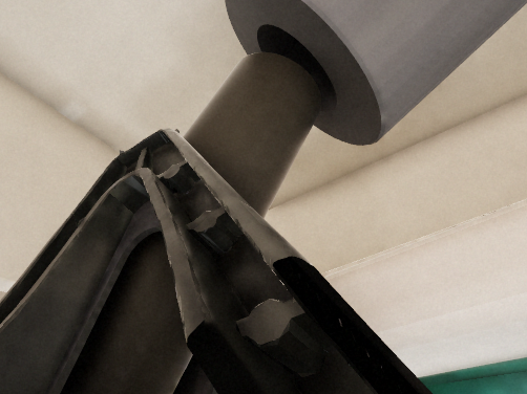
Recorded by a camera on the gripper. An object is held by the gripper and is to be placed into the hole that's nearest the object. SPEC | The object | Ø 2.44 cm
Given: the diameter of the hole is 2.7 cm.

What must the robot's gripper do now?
Tilt the object's tail end 11.2° up in the image and 26.9° farther from the camera, pivoting on its leading end. Move the object 0.0028 m closer to the camera. Then guide it straight in.
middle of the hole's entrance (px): [294, 71]
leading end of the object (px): [275, 92]
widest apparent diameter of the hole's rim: 111 px
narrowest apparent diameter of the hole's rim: 41 px
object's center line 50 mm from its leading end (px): [166, 266]
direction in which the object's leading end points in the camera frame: [0.49, -0.78, 0.40]
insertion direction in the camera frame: [0.73, -0.69, -0.04]
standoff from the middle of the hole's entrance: 0.0062 m
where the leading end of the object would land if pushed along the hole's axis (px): [293, 75]
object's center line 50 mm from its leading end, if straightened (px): [136, 224]
